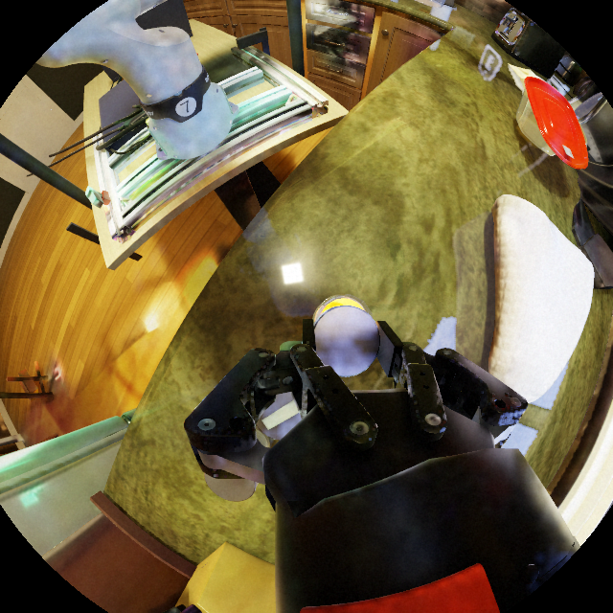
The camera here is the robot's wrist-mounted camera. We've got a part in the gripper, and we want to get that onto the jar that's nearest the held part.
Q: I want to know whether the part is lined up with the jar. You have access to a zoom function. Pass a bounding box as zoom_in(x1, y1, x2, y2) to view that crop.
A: zoom_in(230, 260, 400, 430)
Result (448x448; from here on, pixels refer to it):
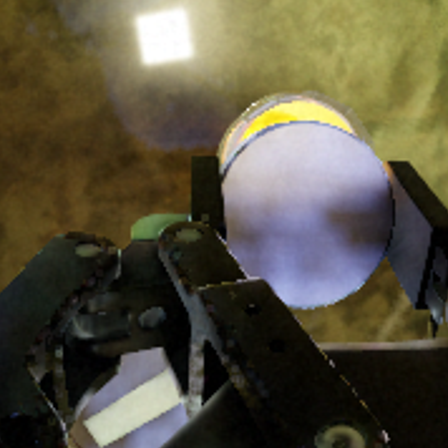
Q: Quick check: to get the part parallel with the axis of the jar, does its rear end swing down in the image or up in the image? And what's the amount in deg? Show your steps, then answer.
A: Leading end at [298, 210]
10 mm back along its center line: [303, 212]
If it were straight, that would be at [302, 211]
The difference has a component of 0.5 px down in the image
At about 4.14 px/mm, that's 0.5 / 4.14 = 0.1 mm
Its rear end leans asin(0.1 / 10) = 1° that way, so its leading end points up in the image
Final answer: 1° up
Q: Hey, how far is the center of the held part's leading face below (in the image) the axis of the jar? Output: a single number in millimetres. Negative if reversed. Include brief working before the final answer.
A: Leading end at [298, 210], jar at [304, 166]
Gap along the axis ≈ 2.2 mm
Pushed straight on, it lands at [297, 210]
Its miss has a component of 43.8 px down in the image
Scale that way ≈ 3.85 px/mm
Offset = 43.8 / 3.85 = 11.4 mm
Final answer: 11.4
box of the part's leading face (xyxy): [210, 121, 382, 299]
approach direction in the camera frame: [0.03, 0.10, 0.99]
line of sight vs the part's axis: 8°
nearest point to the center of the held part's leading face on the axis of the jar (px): [305, 166]
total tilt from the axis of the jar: 1°
